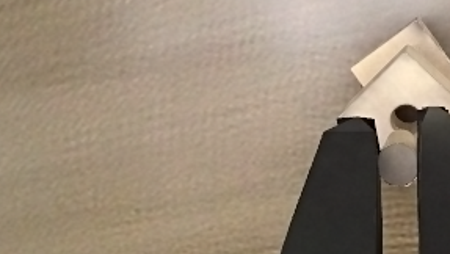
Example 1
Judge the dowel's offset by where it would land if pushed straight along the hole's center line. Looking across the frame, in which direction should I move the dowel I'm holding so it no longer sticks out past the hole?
To the right.
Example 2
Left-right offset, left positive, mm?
1.3 mm
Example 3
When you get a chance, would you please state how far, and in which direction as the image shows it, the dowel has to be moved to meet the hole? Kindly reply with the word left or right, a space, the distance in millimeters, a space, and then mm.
right 1.3 mm
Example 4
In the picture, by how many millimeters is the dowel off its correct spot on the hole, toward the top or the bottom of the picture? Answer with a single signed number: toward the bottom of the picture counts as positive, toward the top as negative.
+6.4 mm
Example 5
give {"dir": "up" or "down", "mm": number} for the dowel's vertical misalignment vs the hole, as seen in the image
{"dir": "down", "mm": 6.4}
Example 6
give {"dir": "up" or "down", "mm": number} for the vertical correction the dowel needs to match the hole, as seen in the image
{"dir": "up", "mm": 6.4}
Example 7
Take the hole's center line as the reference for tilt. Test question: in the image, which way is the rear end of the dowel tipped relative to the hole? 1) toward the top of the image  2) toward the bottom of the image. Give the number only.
1
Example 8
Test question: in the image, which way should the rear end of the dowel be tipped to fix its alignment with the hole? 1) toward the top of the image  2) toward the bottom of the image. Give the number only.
2
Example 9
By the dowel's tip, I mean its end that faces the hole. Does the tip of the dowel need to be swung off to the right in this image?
Yes.
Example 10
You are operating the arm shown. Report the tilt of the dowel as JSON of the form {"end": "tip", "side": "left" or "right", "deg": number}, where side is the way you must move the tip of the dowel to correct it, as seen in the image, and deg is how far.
{"end": "tip", "side": "right", "deg": 2}
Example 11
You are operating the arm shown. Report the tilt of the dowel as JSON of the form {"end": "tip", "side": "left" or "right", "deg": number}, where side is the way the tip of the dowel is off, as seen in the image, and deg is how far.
{"end": "tip", "side": "left", "deg": 2}
